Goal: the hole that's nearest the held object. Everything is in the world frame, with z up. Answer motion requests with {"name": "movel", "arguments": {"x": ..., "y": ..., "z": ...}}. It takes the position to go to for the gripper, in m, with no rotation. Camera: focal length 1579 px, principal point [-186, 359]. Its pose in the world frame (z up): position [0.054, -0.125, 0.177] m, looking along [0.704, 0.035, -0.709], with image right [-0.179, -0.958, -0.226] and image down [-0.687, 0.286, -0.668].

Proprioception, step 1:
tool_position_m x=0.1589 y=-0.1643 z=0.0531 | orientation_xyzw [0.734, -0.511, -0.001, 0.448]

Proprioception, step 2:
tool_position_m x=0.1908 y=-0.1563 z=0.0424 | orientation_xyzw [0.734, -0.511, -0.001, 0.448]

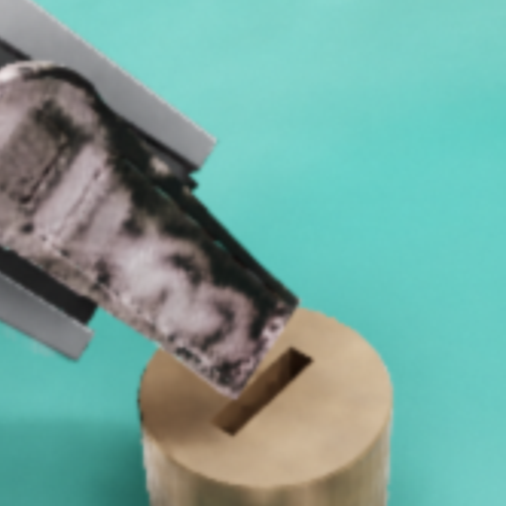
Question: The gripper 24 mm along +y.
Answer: {"name": "movel", "arguments": {"x": 0.1908, "y": -0.1323, "z": 0.0424}}
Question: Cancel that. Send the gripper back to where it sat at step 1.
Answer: {"name": "movel", "arguments": {"x": 0.1589, "y": -0.1643, "z": 0.0531}}
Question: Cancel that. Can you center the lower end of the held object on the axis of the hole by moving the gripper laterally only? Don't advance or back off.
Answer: {"name": "movel", "arguments": {"x": 0.1904, "y": -0.1560, "z": 0.0424}}
